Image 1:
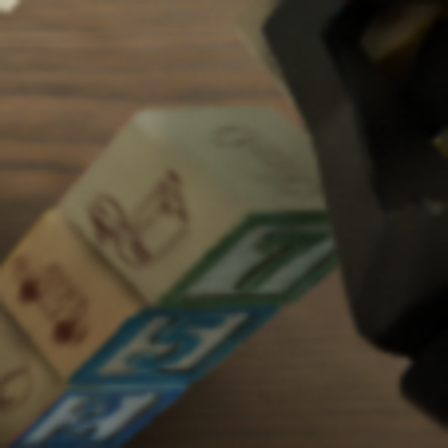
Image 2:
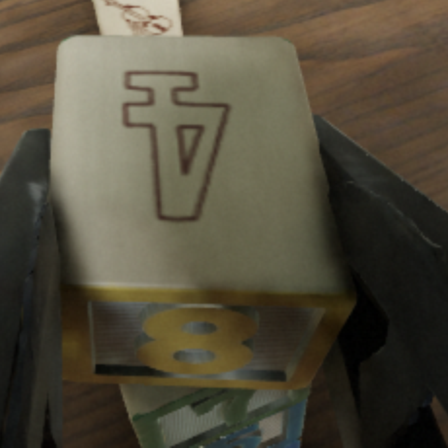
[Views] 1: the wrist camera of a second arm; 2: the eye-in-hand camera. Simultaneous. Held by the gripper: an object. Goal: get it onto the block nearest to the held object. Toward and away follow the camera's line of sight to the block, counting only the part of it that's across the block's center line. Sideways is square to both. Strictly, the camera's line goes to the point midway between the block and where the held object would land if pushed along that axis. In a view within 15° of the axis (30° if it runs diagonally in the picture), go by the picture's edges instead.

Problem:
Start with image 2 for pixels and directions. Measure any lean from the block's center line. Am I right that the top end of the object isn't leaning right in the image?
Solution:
No
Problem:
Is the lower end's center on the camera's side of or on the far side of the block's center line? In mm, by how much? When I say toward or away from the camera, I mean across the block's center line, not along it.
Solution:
5.4 mm to the camera's side
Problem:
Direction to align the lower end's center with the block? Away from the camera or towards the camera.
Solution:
Away
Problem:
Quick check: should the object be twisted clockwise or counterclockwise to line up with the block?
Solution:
counterclockwise
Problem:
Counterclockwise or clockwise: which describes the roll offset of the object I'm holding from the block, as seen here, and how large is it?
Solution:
Clockwise, 20°.
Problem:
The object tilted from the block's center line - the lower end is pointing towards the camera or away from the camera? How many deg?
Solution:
1° away
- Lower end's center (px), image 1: [351, 96]
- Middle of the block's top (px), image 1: [264, 155]
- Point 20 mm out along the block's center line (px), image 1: [341, 78]
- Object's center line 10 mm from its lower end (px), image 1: [404, 55]
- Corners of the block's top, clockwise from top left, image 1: [135, 108], [272, 103], [409, 207], [255, 213]
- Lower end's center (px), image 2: [172, 258]
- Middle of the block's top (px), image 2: [183, 274]
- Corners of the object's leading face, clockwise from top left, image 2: [69, 155], [262, 158], [305, 392], [60, 383]
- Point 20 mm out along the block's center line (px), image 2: [173, 217]
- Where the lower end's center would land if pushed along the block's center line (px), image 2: [182, 311]
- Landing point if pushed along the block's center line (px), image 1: [273, 172]
